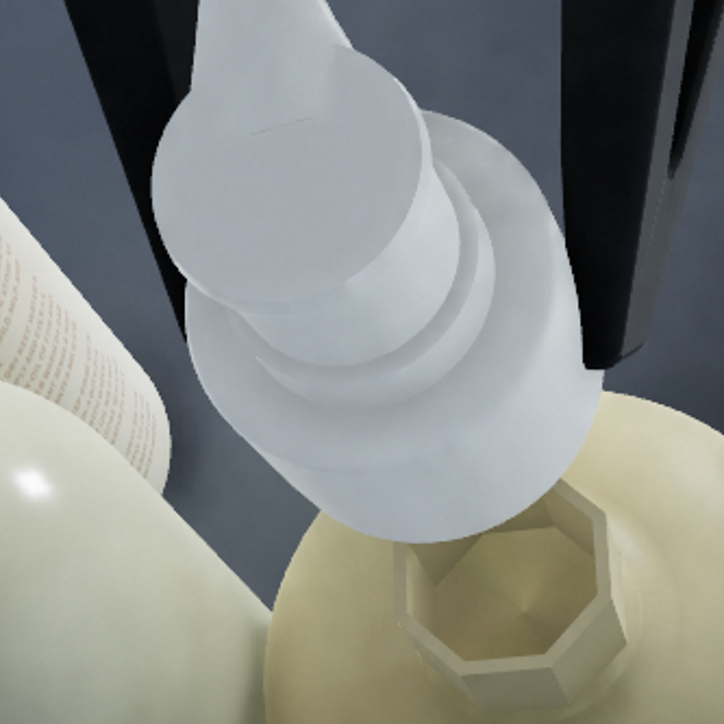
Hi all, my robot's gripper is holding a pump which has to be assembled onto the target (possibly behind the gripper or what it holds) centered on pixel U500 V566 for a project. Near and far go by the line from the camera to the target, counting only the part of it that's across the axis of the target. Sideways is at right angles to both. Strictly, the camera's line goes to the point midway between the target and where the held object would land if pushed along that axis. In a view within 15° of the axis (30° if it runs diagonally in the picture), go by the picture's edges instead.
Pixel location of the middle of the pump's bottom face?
(429, 372)
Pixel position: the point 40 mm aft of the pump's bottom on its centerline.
(282, 166)
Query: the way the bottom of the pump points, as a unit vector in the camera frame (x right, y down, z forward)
[0.23, 0.22, 0.95]
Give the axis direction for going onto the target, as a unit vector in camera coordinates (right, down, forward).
[0.20, 0.34, 0.92]
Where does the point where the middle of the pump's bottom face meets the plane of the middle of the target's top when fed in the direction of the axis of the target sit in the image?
(500, 523)
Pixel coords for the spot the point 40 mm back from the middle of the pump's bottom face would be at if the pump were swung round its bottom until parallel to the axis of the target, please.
(301, 97)
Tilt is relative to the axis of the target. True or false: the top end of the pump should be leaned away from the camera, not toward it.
True
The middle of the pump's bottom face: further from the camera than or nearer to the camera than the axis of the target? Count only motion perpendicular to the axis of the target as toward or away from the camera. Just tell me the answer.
Further
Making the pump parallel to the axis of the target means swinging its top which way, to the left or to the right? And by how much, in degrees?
Right, 4°
